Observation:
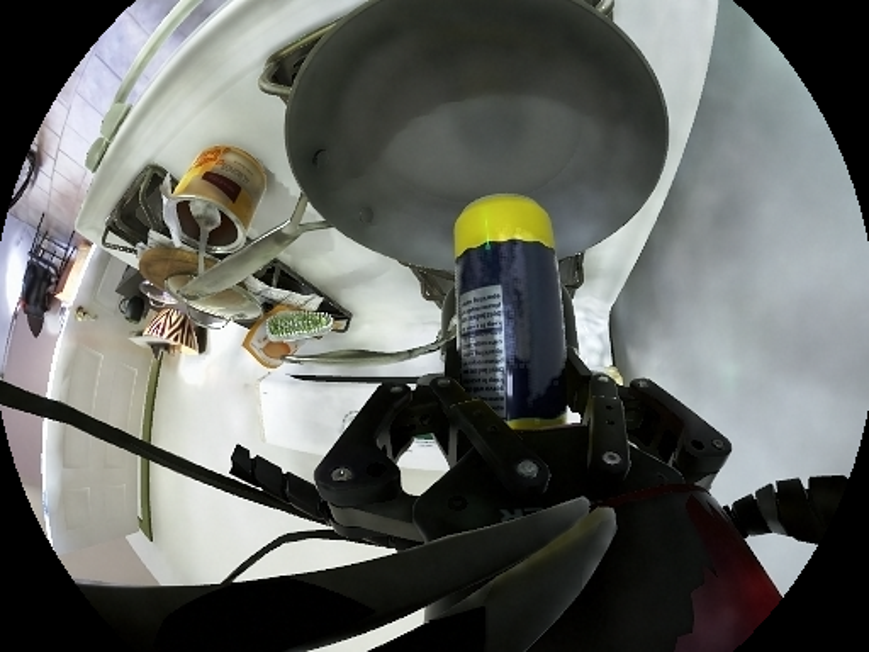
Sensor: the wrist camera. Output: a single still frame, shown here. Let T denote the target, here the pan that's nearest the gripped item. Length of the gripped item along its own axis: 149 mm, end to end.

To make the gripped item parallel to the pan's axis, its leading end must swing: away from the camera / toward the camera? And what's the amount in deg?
Away, 10 degrees
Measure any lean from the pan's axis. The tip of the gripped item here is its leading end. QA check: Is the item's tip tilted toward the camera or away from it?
The tip is tilted 10° toward the camera.
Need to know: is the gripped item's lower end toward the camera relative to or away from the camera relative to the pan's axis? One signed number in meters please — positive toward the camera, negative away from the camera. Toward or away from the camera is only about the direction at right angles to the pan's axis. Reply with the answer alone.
-0.0283
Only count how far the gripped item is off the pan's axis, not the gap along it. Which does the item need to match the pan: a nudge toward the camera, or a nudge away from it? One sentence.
It needs a nudge toward the camera.
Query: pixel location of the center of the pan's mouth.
(482, 177)
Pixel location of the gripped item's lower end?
(501, 215)
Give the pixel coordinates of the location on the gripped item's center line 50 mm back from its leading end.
(508, 296)
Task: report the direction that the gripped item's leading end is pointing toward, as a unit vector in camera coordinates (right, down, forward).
[-0.01, -0.98, 0.18]
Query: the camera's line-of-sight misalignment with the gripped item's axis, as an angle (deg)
59 degrees
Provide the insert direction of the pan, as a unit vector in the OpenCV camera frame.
[0.04, -0.94, 0.34]
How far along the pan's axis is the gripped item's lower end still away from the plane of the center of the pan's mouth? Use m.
0.0037 m
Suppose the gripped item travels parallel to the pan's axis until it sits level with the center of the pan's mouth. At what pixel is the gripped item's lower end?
(501, 210)
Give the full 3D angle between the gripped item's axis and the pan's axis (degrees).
10 degrees
